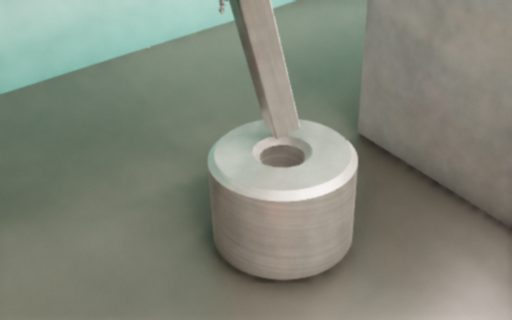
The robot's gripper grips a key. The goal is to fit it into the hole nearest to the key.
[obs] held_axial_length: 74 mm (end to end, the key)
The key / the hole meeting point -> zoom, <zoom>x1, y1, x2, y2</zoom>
<zoom>180, 10, 380, 210</zoom>
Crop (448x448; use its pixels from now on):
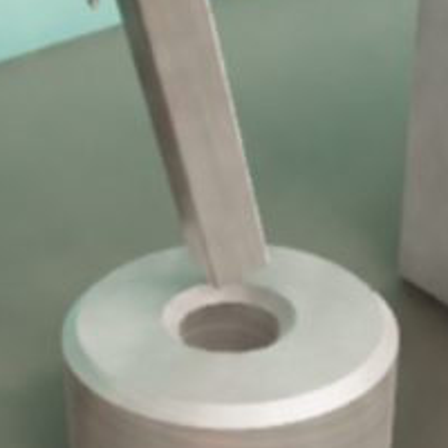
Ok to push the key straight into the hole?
Not yet. Swing the key's rear end 10 degrees right and 16 degrees away from the camera, pivoting on its lower end. Move the key 3.5 mm towards the camera. Then guide it straight in.
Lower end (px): (230, 262)
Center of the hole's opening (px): (229, 316)
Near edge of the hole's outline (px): (229, 350)
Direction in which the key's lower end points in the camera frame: [0.21, 0.65, 0.73]
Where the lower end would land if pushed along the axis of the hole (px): (230, 302)
